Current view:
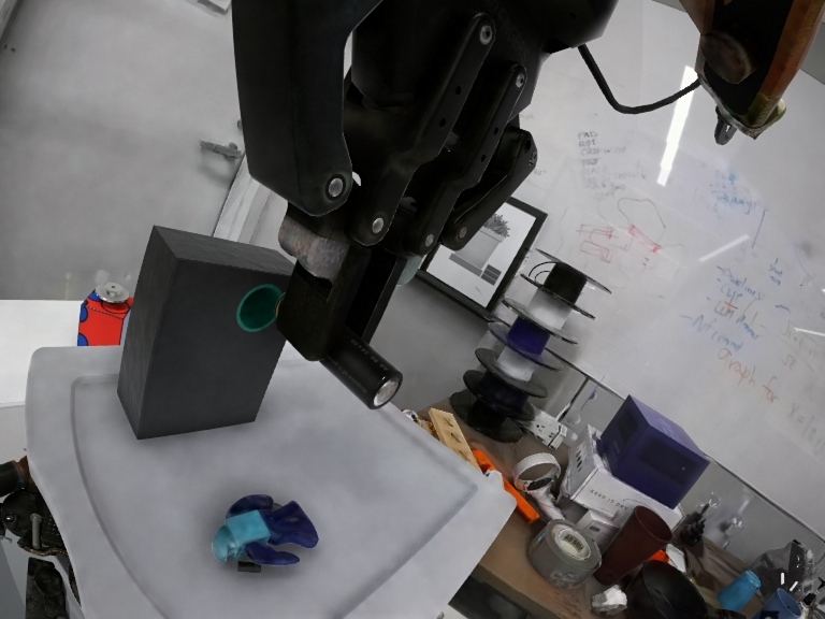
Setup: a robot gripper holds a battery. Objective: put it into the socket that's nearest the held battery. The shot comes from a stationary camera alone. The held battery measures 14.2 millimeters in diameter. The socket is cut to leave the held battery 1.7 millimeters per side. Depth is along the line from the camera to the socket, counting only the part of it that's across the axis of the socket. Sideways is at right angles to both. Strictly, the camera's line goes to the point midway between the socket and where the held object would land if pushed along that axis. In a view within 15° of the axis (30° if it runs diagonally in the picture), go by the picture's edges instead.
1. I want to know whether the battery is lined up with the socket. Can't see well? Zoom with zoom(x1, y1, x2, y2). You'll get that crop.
zoom(210, 180, 400, 370)
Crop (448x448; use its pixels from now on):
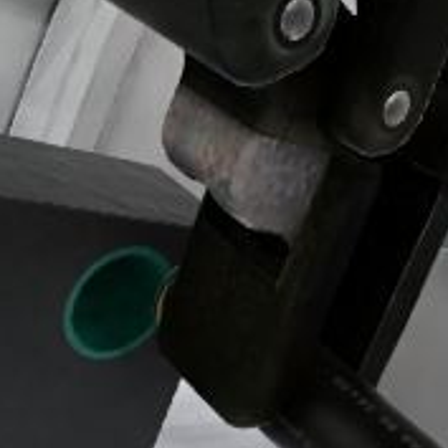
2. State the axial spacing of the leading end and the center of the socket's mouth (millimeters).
9.2 mm
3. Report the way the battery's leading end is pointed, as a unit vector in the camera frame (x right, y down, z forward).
[-0.72, -0.52, 0.46]
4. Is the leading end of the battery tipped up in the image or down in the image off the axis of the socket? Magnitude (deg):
up, 0.8 degrees
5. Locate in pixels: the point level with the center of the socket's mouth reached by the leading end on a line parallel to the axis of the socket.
x=154, y=261
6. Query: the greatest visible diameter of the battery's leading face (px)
89 px
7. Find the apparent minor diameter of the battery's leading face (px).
59 px
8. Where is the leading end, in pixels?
x=186, y=290
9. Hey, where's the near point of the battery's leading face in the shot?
x=164, y=268
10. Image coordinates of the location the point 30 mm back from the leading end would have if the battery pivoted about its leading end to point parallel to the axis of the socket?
x=312, y=402
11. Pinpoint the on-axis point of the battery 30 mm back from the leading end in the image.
x=310, y=405
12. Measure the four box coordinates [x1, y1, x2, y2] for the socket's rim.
[71, 254, 166, 351]
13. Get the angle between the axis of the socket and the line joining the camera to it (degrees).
45.4 degrees
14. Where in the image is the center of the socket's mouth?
x=120, y=304
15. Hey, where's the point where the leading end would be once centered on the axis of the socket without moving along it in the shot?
x=150, y=334
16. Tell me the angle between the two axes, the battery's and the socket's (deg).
0.9 degrees
